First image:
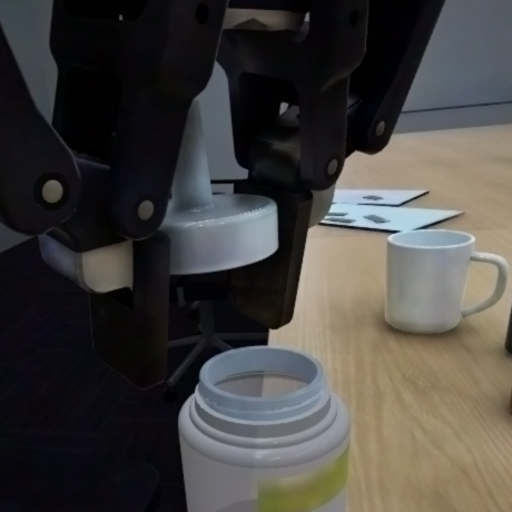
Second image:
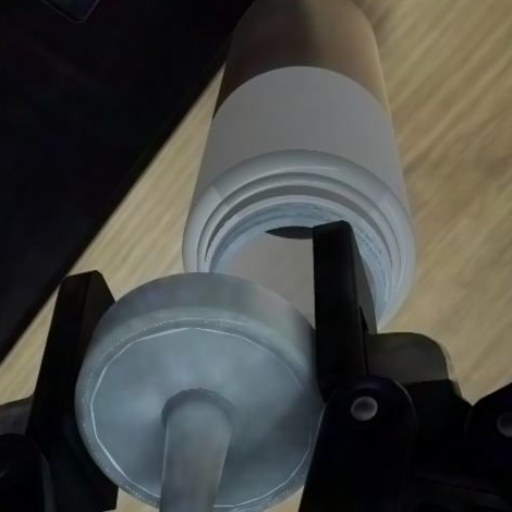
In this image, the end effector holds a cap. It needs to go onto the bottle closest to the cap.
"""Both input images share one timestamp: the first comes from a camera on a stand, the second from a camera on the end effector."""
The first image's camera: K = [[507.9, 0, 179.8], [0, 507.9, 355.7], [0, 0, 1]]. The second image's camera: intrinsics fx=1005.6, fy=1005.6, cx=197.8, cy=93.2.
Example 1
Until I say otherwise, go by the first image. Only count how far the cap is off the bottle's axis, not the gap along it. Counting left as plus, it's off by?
15 mm
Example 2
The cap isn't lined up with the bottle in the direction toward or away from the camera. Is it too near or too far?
Too near
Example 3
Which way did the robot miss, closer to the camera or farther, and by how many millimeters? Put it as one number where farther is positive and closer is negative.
-2 mm
